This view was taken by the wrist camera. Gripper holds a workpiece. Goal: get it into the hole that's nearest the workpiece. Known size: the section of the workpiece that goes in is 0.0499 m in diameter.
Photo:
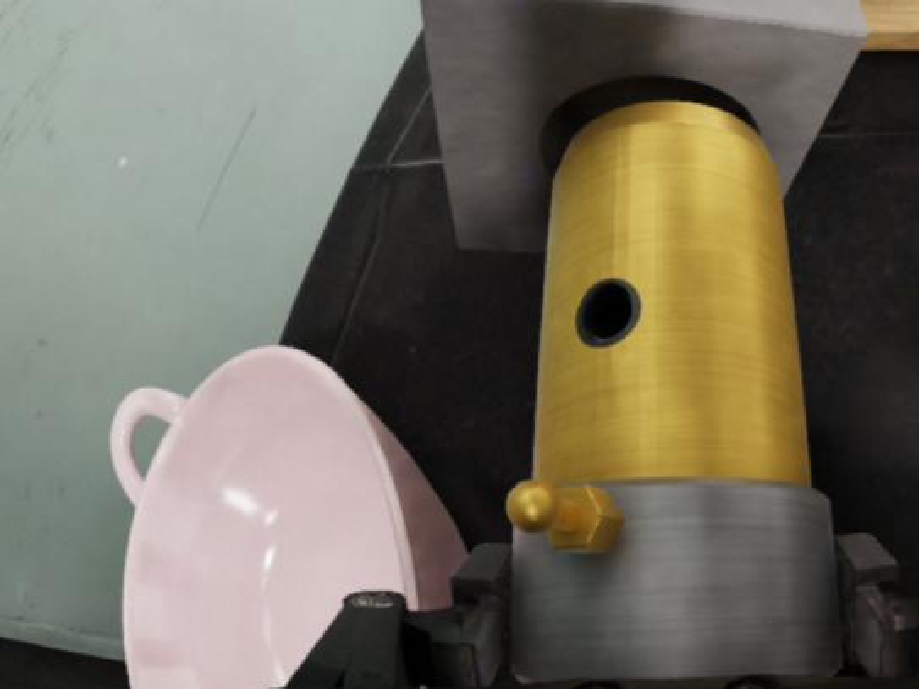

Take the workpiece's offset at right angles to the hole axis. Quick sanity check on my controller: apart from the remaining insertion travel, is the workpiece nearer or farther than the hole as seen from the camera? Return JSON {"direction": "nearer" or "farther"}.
{"direction": "nearer"}
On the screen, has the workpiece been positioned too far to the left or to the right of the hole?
It has been positioned too far to the right.
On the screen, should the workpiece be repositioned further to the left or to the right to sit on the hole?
It should be repositioned further to the left.
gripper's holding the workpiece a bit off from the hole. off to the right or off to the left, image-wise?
to the right
